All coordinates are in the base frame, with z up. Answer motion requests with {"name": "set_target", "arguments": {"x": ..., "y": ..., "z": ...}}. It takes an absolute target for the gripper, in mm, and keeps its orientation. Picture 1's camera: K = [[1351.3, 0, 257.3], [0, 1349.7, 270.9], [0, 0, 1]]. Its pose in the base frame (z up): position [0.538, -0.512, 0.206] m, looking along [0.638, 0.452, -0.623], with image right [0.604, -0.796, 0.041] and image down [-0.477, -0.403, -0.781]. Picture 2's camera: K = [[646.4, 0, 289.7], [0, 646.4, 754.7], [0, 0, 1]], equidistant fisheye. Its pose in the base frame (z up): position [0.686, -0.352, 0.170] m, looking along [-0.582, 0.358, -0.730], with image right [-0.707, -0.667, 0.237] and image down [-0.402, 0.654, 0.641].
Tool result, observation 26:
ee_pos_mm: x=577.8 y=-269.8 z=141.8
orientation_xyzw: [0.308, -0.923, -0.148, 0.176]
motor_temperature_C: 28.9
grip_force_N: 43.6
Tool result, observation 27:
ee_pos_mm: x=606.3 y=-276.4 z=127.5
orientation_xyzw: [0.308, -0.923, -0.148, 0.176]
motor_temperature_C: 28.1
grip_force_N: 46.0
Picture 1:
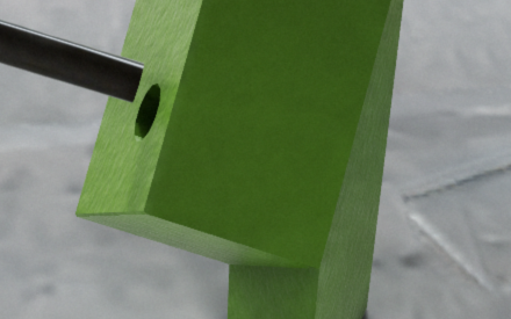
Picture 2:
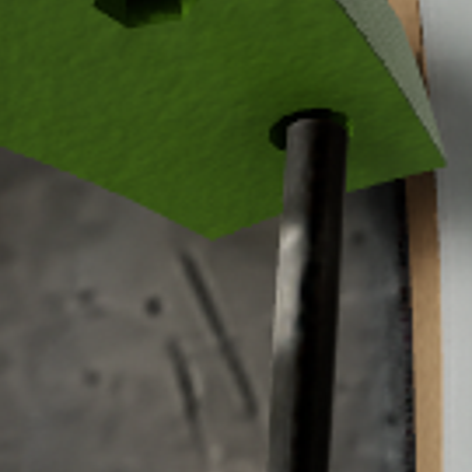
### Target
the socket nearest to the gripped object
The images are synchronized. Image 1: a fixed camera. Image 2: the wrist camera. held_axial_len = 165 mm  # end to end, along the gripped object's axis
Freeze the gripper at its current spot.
{"name": "set_target", "arguments": {"x": 606.3, "y": -276.4, "z": 127.5}}
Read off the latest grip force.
46.0 N
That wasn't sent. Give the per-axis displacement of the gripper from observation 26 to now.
x=28.5 y=-6.6 z=-14.3
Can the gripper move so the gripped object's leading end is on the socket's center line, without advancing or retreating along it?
{"name": "set_target", "arguments": {"x": 604.5, "y": -275.7, "z": 123.7}}
